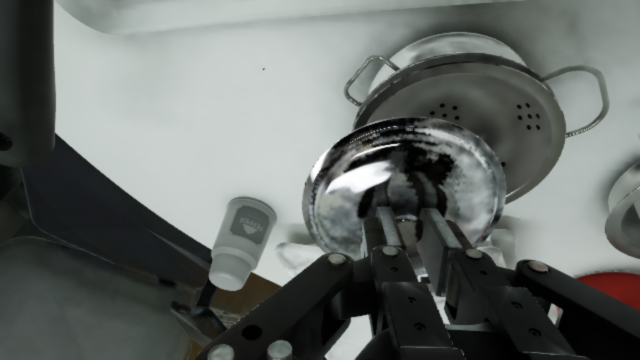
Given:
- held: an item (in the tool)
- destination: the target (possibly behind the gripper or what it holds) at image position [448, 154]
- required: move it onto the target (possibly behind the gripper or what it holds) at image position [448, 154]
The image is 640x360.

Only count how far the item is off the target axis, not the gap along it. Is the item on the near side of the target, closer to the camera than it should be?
No
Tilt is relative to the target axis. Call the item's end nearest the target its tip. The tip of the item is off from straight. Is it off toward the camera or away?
away
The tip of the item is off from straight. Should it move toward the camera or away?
toward
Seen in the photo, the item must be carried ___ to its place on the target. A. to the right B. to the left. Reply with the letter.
A
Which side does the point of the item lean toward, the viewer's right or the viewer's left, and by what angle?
The viewer's left, 10°
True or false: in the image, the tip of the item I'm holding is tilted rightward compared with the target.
False
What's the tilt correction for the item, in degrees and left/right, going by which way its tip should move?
10° right
